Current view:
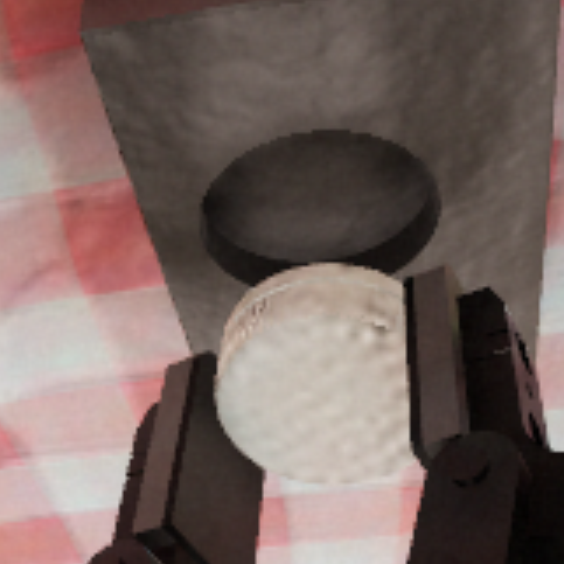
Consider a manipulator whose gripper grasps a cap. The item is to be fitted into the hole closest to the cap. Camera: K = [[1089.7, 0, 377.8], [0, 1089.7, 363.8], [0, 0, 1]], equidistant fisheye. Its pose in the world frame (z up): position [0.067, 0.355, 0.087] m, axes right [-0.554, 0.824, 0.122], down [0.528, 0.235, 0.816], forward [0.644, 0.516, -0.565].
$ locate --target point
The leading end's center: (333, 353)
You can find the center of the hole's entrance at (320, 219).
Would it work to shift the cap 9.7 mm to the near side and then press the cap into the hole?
No. Swing the cap's tail end 7° right and 15° to the far side, pivoting on its leading end. Then make that move, and push it straight in.
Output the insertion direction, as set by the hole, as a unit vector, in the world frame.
[0.00, 0.00, -1.00]
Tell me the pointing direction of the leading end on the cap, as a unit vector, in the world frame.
[0.14, 0.24, -0.96]
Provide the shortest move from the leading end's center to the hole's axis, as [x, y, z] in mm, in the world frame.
[-8.1, -5.4, 0.0]
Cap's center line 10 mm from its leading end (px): (331, 395)
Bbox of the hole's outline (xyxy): [198, 130, 440, 296]
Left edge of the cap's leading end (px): (224, 358)
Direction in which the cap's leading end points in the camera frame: [0.01, -0.66, 0.76]
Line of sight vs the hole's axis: 48°
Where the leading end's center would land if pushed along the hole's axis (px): (322, 258)
